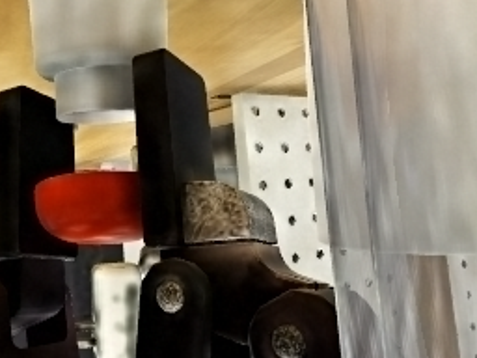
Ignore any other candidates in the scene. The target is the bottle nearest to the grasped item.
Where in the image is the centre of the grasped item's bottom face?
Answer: [104, 184]
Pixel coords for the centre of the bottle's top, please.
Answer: [104, 118]
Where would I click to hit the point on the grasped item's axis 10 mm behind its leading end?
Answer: [106, 232]
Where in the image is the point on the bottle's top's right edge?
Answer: [153, 115]
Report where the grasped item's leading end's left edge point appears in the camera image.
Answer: [35, 187]
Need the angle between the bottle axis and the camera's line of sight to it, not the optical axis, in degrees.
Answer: 82°
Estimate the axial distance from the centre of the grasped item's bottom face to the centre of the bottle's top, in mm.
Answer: 15.0 mm
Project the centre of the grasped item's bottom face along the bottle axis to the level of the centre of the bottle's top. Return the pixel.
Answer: [100, 115]
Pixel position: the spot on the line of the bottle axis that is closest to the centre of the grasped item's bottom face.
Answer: [108, 184]
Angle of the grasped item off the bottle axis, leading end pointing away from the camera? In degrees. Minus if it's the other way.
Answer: 10
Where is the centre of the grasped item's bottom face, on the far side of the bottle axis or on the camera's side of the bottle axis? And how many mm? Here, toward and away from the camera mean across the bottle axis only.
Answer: Unclear from this view: somewhere between 7.0 mm to the camera's side and 7.0 mm to the far side. A closer look or another angle would help.
